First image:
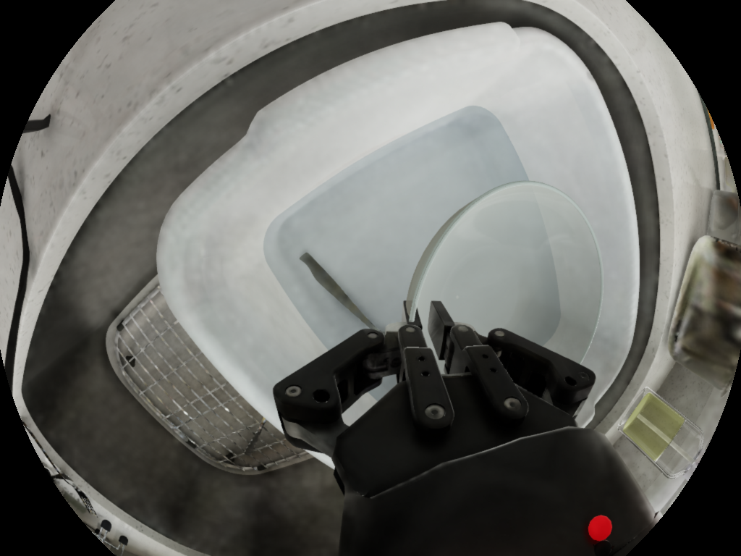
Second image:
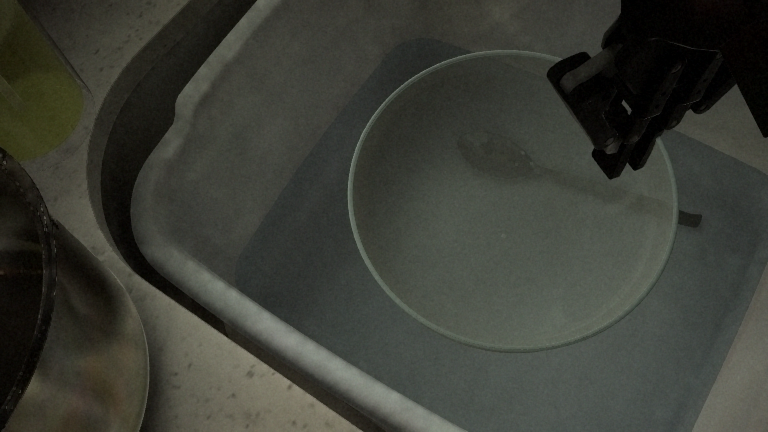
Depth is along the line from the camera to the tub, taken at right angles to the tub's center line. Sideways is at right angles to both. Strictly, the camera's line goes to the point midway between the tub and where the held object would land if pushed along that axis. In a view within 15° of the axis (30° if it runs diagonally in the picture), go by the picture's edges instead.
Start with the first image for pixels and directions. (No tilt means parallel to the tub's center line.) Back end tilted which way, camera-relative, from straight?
Toward the camera.
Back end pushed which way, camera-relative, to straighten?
Away from the camera.
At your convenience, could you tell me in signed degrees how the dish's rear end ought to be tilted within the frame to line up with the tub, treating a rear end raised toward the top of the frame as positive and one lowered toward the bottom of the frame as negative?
-6°
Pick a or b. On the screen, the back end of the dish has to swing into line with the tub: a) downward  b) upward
a
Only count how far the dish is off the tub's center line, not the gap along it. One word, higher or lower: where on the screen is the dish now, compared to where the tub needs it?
higher
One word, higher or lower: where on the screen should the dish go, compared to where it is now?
lower
